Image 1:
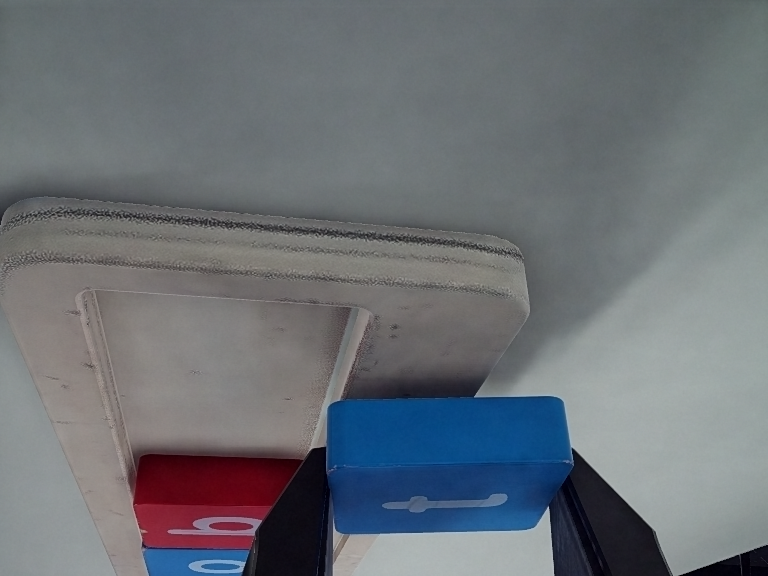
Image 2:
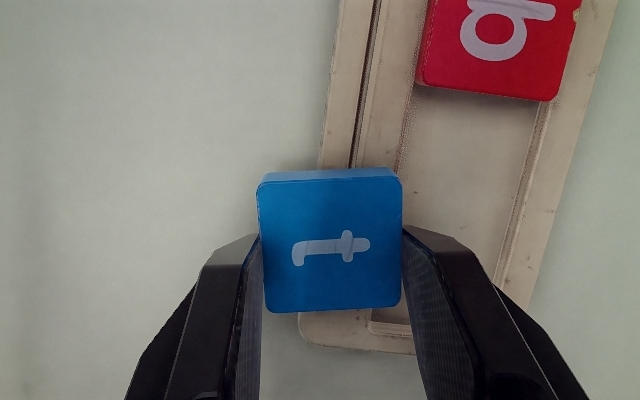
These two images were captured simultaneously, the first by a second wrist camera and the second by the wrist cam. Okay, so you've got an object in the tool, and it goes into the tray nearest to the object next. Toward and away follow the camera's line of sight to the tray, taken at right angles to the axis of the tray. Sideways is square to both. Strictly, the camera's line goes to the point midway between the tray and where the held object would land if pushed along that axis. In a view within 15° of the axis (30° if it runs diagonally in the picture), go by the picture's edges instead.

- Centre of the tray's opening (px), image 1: x=224, y=413
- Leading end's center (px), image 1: x=438, y=441
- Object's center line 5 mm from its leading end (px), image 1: x=440, y=473
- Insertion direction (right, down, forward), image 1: [-0.03, -0.85, 0.52]
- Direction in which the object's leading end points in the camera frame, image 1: [-0.03, -0.85, 0.53]
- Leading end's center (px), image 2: x=329, y=233
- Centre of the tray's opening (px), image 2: x=453, y=223
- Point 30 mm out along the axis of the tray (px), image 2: x=502, y=274
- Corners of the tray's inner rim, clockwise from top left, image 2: x=414, y=78, x=552, y=97, x=486, y=343, x=368, y=331
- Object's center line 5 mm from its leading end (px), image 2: x=330, y=240
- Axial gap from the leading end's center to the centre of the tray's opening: 4.9 mm
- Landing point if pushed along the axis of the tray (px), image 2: x=328, y=226
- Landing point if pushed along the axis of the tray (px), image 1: x=436, y=410

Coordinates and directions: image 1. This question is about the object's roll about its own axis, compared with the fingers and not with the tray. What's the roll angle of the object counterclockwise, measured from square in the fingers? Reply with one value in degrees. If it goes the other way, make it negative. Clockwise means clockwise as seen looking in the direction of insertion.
1

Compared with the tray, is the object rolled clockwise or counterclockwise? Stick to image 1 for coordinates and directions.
Counterclockwise

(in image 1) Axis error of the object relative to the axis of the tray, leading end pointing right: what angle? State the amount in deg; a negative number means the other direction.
0

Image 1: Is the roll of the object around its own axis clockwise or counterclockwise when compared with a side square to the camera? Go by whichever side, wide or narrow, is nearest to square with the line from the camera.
Clockwise
